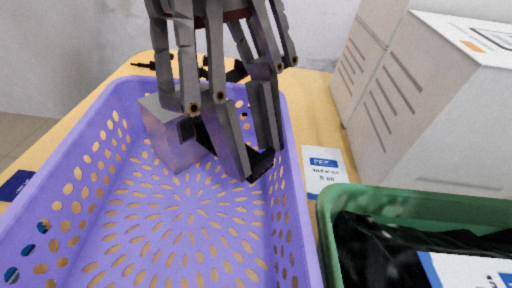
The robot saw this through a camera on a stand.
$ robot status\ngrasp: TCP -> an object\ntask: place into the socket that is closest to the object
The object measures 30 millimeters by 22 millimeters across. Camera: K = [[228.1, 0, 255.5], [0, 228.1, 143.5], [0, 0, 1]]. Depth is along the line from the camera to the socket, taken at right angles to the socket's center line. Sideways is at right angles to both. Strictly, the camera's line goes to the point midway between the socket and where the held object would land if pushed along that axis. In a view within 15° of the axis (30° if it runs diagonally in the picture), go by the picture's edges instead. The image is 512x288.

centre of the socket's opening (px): (195, 125)
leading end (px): (206, 126)
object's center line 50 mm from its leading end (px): (242, 151)
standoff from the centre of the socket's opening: 1.4 mm
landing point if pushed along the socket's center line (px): (205, 125)

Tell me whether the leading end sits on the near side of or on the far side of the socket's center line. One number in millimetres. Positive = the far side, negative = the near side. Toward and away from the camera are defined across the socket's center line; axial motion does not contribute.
11.8

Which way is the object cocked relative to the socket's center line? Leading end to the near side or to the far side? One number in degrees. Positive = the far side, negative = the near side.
4

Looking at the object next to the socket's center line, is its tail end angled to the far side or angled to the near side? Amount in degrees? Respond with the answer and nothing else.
near side, 4°

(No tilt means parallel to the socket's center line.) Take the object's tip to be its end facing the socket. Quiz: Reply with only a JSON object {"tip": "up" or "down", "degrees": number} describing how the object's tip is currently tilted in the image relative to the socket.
{"tip": "down", "degrees": 2}

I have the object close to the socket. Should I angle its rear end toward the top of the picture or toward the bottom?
Bottom
